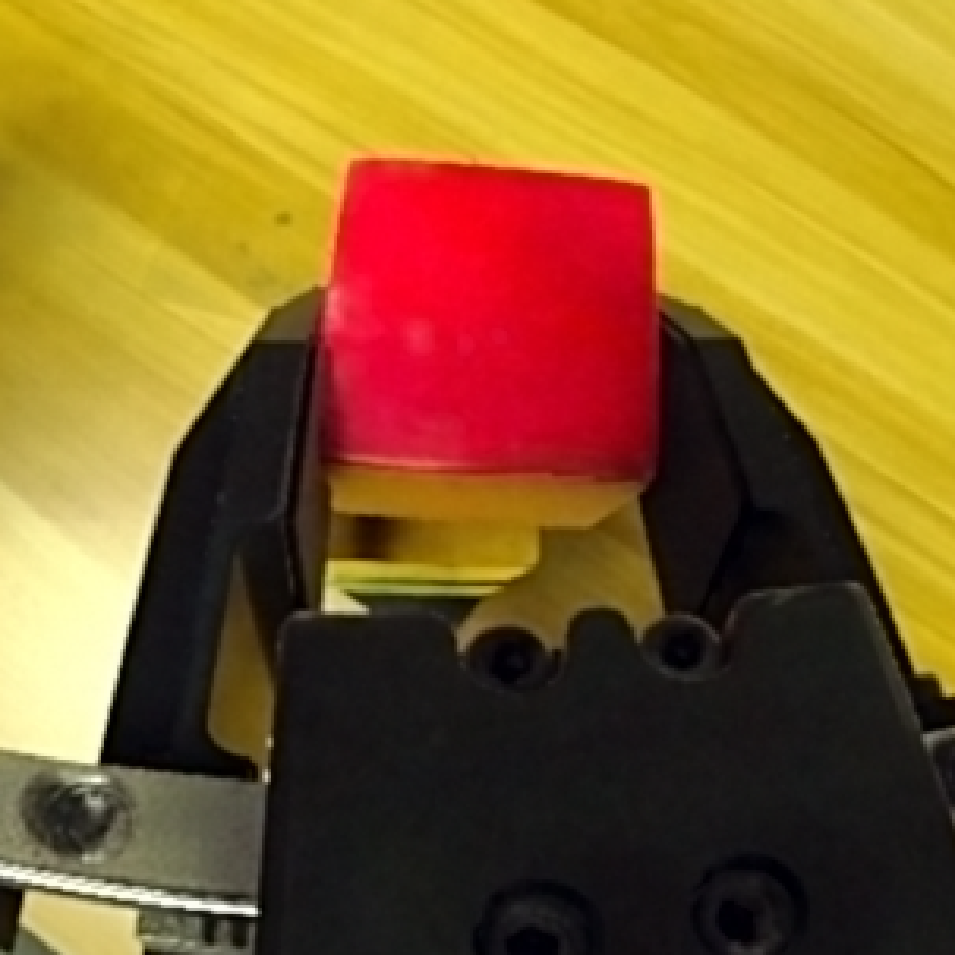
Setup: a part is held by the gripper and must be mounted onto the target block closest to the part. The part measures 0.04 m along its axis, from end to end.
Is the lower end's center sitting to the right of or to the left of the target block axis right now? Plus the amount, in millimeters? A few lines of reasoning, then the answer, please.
Lower end at (469, 400), target block at (421, 445)
Gap along the axis ≈ 1.8 mm
Pushed straight on, it lands at (468, 403)
Its miss has a component of 48.1 px to the right
Scale that way ≈ 6.26 px/mm
Offset = 48.1 / 6.26 = 7.7 mm
=> right, 7.7 mm
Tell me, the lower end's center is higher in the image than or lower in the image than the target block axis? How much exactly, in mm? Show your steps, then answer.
Lower end at (469, 400), target block at (421, 445)
Gap along the axis ≈ 1.8 mm
Pushed straight on, it lands at (468, 403)
Its miss has a component of 43.0 px toward the top of the picture
Scale that way ≈ 6.08 px/mm
Offset = 43.0 / 6.08 = 7.1 mm
=> higher, 7.1 mm
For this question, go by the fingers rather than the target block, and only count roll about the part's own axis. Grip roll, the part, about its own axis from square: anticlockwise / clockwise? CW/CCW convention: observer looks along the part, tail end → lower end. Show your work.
Across its lower end, its midline runs from (345, 388) to (591, 410)
Square in the fingers, that would run from (345, 399) to (591, 399)
So it's rolled about 5° clockwise
=> clockwise
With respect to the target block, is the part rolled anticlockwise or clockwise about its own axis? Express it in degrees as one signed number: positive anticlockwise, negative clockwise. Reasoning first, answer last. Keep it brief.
Across its lower end, its midline runs from (345, 388) to (591, 410)
Matched to the target block, that would run from (345, 397) to (591, 401)
So it's rolled about 4° clockwise
=> -4
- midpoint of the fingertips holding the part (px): (471, 320)
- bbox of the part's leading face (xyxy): [332, 275, 593, 531]
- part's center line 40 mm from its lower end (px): (499, 310)
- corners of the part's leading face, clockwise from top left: (359, 275), (593, 297), (587, 531), (332, 510)
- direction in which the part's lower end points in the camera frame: [-0.02, 0.38, 0.92]
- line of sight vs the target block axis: 12°
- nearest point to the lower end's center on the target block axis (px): (421, 443)
